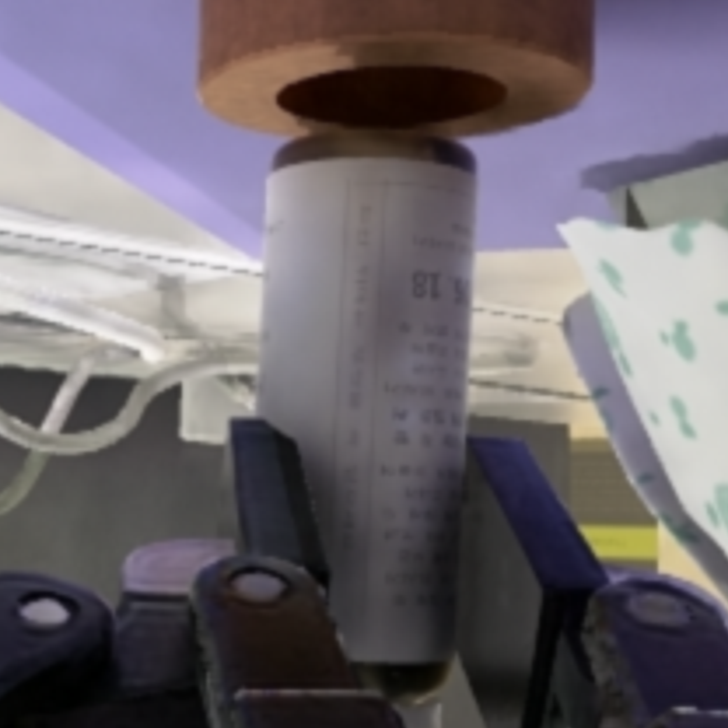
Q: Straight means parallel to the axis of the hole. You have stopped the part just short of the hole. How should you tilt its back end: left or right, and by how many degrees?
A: Right, 2°

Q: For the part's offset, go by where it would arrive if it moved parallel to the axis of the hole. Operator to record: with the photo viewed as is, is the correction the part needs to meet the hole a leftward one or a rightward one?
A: Rightward

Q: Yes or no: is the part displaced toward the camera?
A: No
